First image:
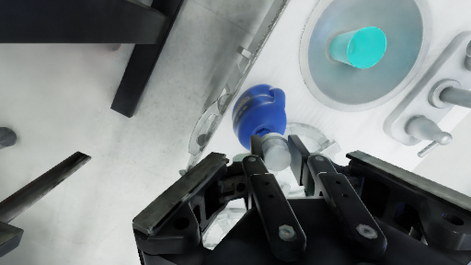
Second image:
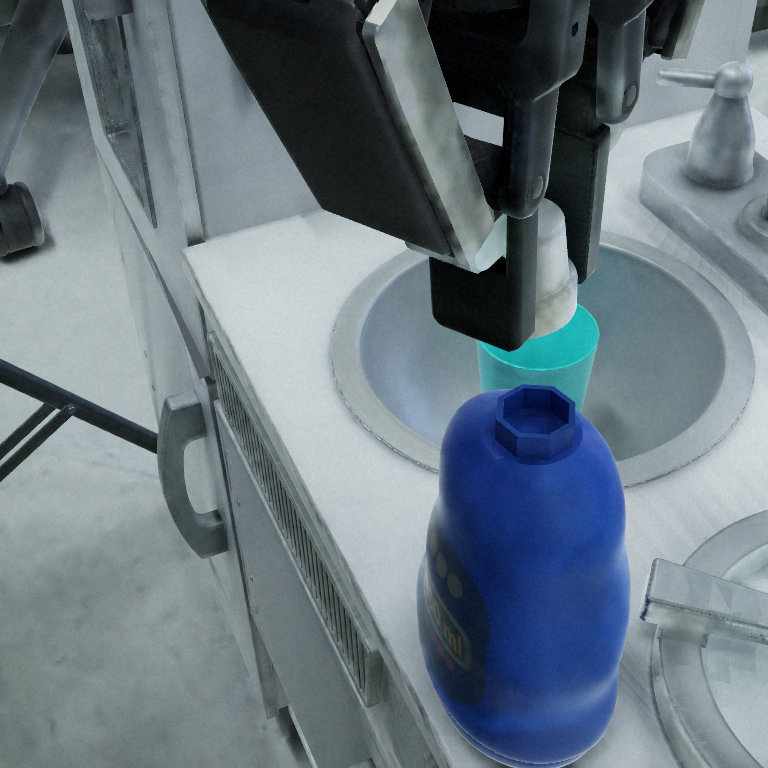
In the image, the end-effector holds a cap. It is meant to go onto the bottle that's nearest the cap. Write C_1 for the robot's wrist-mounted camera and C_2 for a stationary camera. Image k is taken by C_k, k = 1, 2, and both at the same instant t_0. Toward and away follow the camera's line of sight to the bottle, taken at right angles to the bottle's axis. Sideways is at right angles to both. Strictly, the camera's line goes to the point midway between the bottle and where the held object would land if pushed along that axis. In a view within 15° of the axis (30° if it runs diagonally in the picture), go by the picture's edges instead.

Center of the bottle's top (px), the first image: [265, 140]
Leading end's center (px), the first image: [272, 147]
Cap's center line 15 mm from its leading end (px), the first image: [275, 154]
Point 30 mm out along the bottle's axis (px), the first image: [271, 155]
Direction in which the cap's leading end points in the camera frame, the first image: [0.00, -0.31, 0.95]
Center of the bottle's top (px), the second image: [536, 410]
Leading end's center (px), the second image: [520, 305]
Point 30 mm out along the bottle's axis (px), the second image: [543, 310]
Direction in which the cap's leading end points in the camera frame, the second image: [0.10, 0.75, 0.65]
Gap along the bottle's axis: 27.6 mm
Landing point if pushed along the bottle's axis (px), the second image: [515, 397]
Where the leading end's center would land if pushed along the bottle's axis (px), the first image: [266, 133]

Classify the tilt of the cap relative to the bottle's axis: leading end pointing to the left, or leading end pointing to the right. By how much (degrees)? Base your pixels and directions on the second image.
4° right

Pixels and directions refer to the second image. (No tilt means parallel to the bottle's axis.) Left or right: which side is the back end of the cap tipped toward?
Left

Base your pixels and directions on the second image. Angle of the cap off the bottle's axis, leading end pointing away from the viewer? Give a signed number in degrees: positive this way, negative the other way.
-1

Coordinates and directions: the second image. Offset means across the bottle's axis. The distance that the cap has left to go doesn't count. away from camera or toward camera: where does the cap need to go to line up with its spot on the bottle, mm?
toward camera, 4.2 mm

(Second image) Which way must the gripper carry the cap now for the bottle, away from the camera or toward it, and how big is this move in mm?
Toward the camera, 4.2 mm.
